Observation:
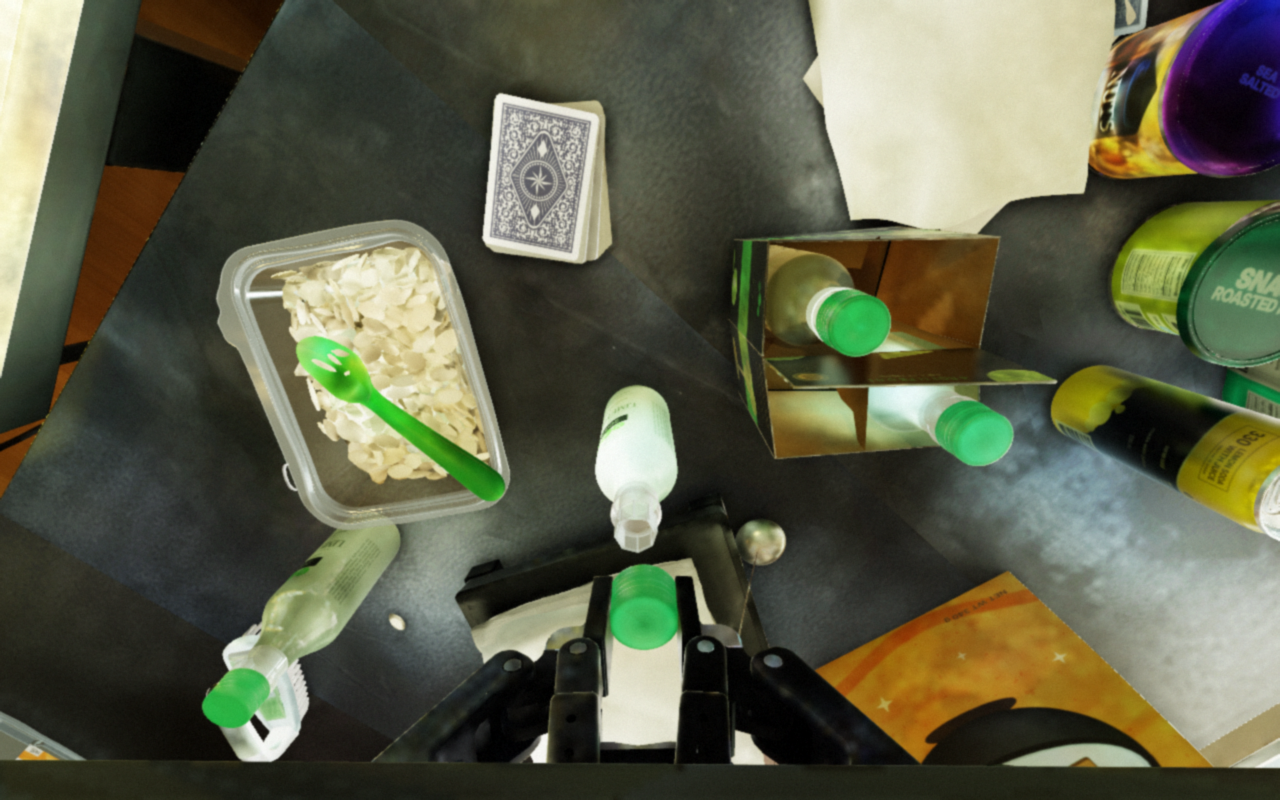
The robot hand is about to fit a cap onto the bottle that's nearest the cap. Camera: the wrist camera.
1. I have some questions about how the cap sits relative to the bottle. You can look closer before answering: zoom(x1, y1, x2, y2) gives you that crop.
zoom(540, 450, 740, 650)
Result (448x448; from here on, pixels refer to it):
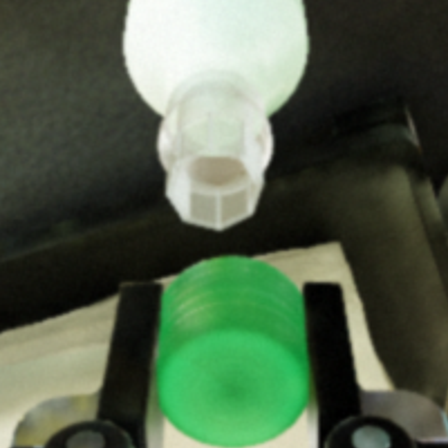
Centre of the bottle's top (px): [214, 188]
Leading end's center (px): [232, 313]
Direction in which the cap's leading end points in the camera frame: [0.01, -0.33, 0.95]
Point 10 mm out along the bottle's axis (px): [214, 217]
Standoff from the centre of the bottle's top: 45.7 mm
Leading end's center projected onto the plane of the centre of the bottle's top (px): [230, 165]
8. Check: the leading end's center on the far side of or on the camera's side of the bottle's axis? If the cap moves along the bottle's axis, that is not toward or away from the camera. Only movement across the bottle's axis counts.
Camera's side
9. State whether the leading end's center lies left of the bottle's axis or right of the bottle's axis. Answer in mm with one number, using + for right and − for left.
3.3
